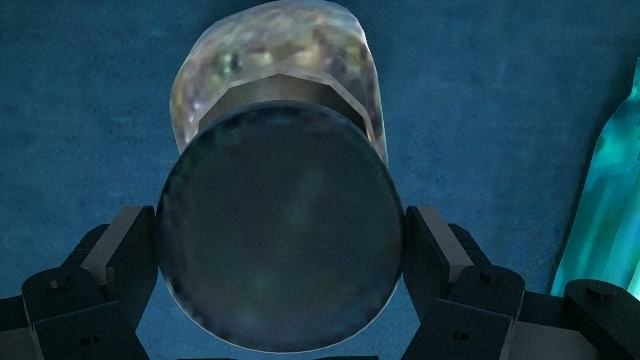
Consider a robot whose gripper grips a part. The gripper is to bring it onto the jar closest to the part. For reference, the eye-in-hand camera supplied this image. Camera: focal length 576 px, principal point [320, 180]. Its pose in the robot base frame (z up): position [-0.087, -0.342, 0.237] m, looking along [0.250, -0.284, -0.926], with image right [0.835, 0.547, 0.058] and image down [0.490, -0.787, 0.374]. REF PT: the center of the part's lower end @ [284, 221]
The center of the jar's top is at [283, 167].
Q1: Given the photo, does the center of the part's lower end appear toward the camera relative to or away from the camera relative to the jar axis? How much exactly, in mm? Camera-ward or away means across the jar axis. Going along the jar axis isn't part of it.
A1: Away, 6.7 mm
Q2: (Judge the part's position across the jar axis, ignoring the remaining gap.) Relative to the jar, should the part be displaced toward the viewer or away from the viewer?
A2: Toward the viewer
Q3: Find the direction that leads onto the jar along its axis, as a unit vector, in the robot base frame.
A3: [0.00, 0.00, -1.00]
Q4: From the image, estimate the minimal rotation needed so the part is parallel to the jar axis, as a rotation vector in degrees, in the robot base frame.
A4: [4, 3, 0]
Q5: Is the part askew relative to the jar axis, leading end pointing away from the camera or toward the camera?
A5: Away
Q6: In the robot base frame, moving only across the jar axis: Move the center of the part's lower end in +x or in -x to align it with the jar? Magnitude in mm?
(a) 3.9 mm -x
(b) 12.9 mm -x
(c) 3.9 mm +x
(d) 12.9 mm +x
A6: a
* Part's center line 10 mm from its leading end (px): [284, 235]
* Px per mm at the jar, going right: 3.2
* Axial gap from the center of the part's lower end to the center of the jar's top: 23.9 mm
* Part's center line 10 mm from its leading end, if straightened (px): [284, 238]
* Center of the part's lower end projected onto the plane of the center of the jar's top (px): [284, 187]
